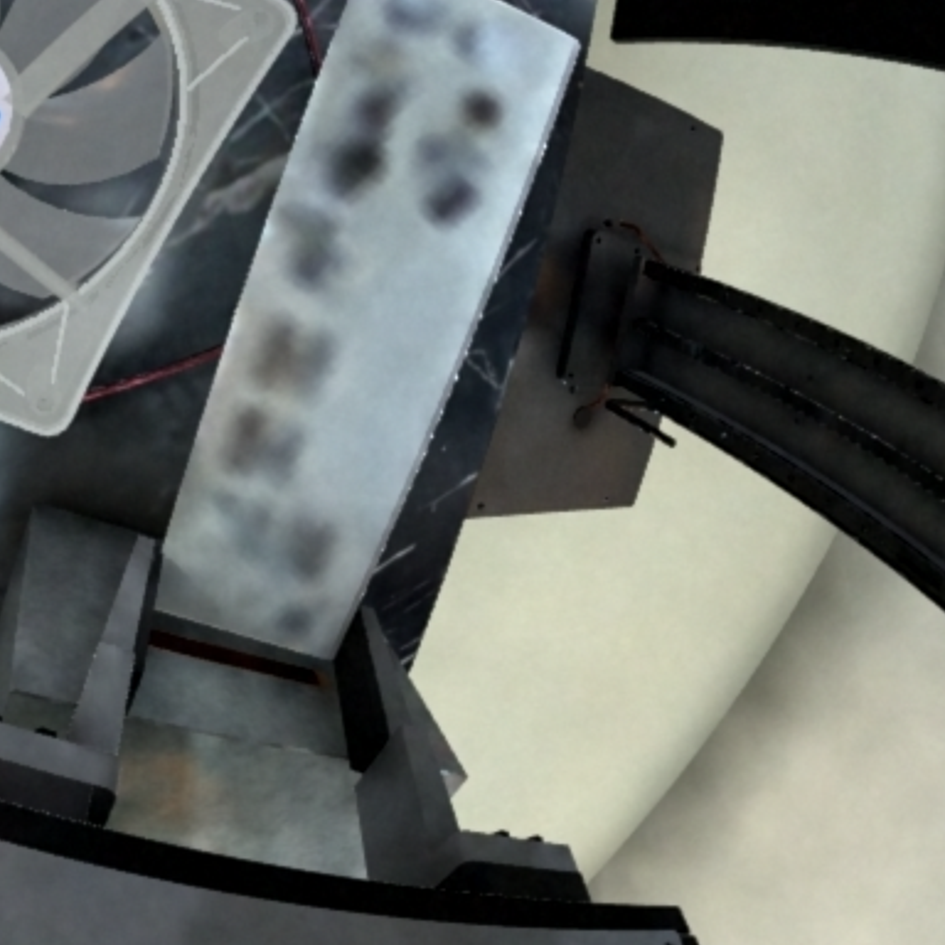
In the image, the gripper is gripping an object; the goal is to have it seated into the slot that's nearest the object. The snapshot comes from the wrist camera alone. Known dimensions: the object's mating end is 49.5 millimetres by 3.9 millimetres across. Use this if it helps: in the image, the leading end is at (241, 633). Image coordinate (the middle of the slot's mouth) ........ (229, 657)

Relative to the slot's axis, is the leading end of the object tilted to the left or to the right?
Right
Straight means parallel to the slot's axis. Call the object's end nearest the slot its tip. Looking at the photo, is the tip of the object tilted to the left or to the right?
To the right.
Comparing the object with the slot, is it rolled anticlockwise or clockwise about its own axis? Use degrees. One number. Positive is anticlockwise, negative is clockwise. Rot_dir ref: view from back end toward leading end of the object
-14.9
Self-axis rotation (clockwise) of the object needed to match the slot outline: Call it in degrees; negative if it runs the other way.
-14.9
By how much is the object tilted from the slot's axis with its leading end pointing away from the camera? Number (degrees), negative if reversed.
-0.4
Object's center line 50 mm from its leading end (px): (311, 446)
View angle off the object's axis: 62.1°
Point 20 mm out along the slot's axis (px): (263, 593)
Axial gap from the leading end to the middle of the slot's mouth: 6.7 mm
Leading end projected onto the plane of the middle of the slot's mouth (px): (230, 654)
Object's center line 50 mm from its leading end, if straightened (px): (334, 457)
